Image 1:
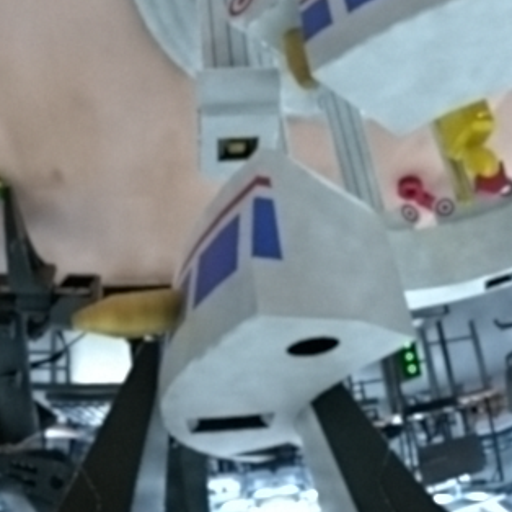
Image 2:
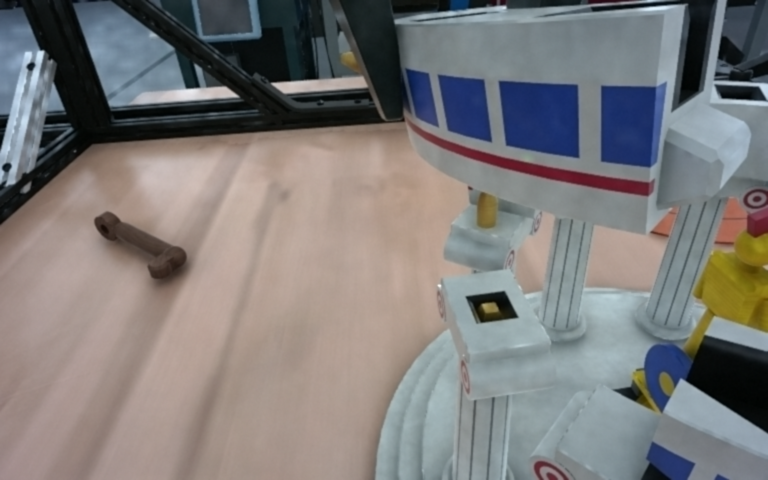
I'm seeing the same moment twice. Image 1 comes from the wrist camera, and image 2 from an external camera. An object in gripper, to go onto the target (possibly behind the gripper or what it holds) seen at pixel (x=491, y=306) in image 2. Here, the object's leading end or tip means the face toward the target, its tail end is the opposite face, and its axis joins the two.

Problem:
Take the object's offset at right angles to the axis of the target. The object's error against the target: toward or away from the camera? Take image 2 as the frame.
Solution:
Away
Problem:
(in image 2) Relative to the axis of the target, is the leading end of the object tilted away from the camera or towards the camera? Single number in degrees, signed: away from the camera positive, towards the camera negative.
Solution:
-8
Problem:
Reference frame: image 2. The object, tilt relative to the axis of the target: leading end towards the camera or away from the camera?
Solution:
Towards
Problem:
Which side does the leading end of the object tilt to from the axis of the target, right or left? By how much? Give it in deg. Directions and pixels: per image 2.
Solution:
4 degrees right
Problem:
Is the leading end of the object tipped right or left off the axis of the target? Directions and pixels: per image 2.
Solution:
Right
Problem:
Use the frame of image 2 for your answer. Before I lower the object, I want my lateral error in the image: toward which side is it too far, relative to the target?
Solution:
The left.
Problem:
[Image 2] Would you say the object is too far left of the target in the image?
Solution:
Yes
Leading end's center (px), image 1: (255, 310)
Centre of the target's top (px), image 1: (237, 149)
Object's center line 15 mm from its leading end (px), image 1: (261, 368)
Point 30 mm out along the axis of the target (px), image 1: (248, 244)
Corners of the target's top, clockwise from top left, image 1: (196, 116), (282, 112), (271, 177), (200, 182)
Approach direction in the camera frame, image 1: [-0.13, -0.87, 0.48]
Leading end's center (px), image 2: (498, 143)
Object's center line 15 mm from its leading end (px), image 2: (497, 76)
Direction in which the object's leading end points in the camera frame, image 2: [0.10, 0.90, 0.42]
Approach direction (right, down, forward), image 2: [0.06, 0.83, 0.55]
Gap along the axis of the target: 48.6 mm
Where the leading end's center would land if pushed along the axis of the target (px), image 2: (488, 302)
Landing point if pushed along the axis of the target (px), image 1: (236, 146)
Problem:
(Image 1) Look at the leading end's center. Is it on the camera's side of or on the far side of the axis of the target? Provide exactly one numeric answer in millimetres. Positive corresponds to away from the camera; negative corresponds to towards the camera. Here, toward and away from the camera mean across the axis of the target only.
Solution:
-1.9
